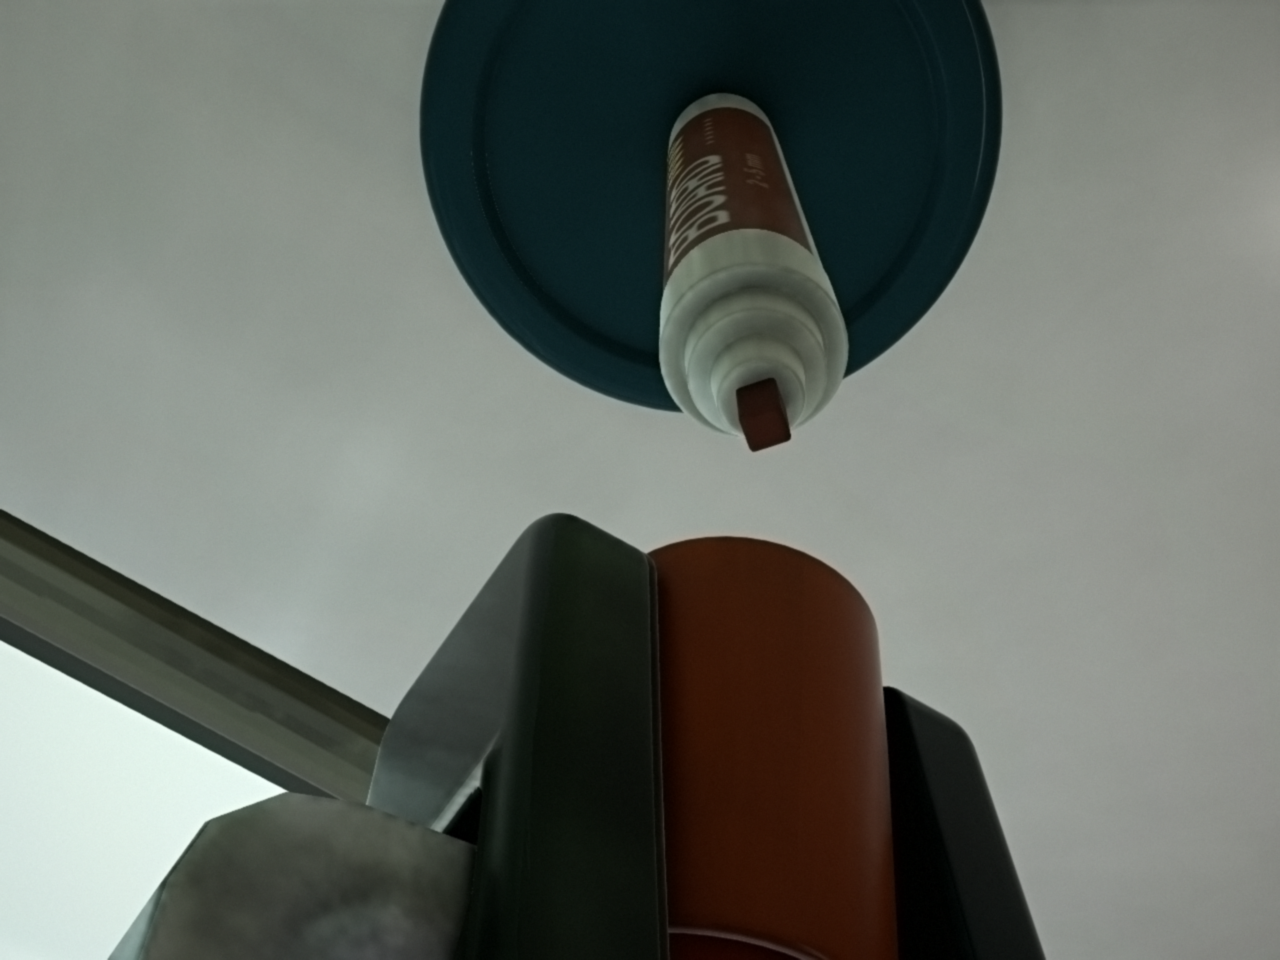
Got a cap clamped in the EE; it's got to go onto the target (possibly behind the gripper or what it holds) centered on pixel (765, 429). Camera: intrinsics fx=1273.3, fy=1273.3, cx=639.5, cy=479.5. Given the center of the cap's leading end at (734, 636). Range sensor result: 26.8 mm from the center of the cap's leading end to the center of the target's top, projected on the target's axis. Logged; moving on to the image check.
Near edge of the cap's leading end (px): (715, 532)
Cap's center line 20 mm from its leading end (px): (708, 921)
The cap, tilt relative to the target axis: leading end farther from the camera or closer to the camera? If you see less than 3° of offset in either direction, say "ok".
Closer
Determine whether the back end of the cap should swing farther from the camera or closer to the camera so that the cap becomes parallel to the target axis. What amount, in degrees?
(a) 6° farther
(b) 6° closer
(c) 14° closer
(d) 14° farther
c
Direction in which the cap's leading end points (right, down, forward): [0.12, -0.65, 0.75]
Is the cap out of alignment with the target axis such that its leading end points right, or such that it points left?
Right
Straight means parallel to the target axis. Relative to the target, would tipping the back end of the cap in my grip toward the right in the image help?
Yes
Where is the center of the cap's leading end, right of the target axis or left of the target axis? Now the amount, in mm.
Left, 3.8 mm
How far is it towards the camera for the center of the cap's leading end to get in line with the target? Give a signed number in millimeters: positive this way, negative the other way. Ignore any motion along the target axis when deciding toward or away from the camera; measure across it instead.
2.0
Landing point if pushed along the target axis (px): (721, 456)
